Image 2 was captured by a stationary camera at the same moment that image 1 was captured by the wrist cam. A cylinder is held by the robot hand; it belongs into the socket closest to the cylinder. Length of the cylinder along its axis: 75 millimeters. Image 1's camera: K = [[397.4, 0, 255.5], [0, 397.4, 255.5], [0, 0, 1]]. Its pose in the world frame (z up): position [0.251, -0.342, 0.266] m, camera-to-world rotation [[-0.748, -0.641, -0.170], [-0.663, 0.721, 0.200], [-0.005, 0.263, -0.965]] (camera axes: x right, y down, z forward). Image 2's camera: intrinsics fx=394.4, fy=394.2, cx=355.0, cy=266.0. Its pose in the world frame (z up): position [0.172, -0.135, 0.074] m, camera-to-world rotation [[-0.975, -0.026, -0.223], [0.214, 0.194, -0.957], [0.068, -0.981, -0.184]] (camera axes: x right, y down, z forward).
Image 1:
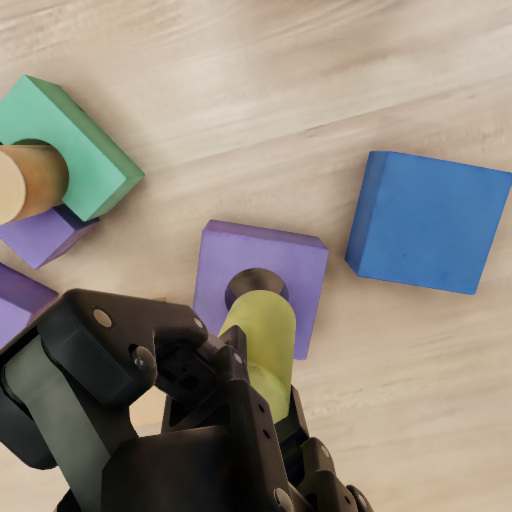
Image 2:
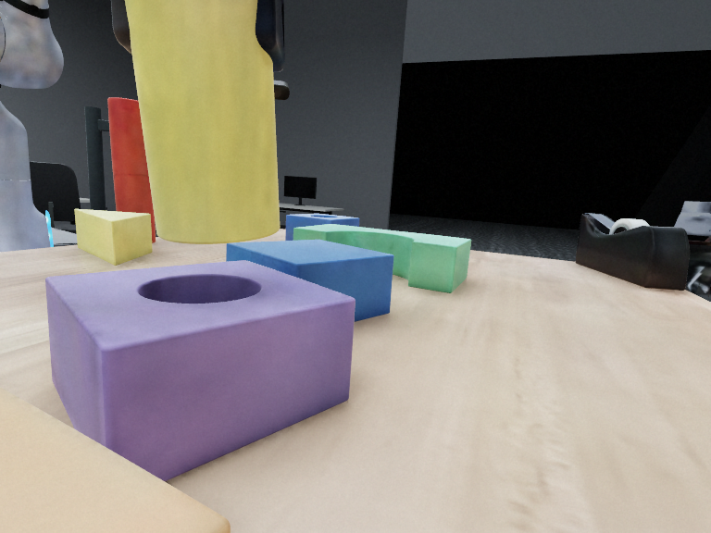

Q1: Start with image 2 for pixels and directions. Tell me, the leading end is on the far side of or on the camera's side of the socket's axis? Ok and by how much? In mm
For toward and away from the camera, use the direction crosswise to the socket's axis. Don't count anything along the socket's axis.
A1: camera's side, 3.1 mm
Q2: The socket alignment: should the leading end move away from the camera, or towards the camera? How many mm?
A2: away, 3.1 mm
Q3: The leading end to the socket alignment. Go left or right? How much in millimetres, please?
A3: left, 5.9 mm
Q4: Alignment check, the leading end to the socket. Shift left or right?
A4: left
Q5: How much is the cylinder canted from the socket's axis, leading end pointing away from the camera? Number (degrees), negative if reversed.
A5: 5
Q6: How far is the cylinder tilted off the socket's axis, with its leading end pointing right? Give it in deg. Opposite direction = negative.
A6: 5
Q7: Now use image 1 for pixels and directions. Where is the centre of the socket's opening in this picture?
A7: [256, 298]
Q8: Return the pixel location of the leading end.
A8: [262, 320]
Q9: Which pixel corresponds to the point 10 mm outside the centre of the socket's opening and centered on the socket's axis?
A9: [256, 304]
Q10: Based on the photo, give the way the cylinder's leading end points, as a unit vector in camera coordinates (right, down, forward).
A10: [0.13, -0.28, 0.95]
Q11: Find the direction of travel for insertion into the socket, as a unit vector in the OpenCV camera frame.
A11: [0.01, -0.26, 0.96]
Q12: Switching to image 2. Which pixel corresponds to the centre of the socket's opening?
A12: [202, 287]
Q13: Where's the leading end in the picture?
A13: [221, 231]
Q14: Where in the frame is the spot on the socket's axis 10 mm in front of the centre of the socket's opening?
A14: [202, 258]
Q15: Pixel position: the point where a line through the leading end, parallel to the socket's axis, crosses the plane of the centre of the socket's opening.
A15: [221, 288]
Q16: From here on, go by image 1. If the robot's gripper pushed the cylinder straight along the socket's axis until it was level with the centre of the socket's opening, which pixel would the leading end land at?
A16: [261, 307]
